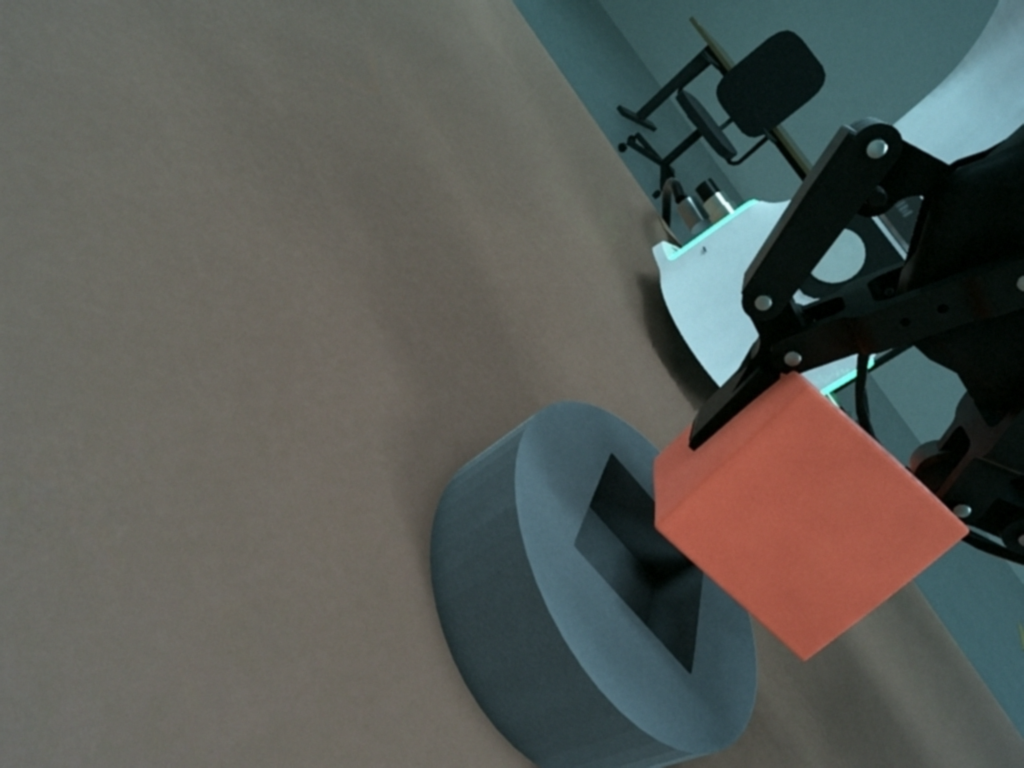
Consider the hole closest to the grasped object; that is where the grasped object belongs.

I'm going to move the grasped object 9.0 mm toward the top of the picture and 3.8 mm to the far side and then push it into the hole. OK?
No. Swing the grasped object's tail end 14.1 deg toward the bottom of the picture and 8.9 deg to the near side, pivoting on its leading end. Twist it 2.7 deg counterclockwise, as seen from its tail end. Then make that move, and slide it straight in.
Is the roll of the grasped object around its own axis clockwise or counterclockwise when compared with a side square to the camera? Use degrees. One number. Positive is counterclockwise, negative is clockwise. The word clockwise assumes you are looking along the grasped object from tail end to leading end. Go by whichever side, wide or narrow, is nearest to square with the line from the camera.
22.7
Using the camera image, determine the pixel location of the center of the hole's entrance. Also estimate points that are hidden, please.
[647, 553]
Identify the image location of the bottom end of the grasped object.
[718, 548]
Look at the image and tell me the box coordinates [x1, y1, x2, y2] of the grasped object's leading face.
[652, 459, 804, 662]
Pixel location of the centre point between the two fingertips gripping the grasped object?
[754, 497]
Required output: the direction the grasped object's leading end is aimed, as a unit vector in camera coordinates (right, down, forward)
[-0.64, 0.71, 0.30]
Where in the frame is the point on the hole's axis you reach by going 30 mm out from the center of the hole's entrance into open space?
[714, 519]
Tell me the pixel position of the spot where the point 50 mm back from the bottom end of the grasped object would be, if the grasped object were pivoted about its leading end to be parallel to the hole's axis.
[857, 483]
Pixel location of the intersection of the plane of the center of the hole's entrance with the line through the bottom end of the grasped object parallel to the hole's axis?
[654, 578]
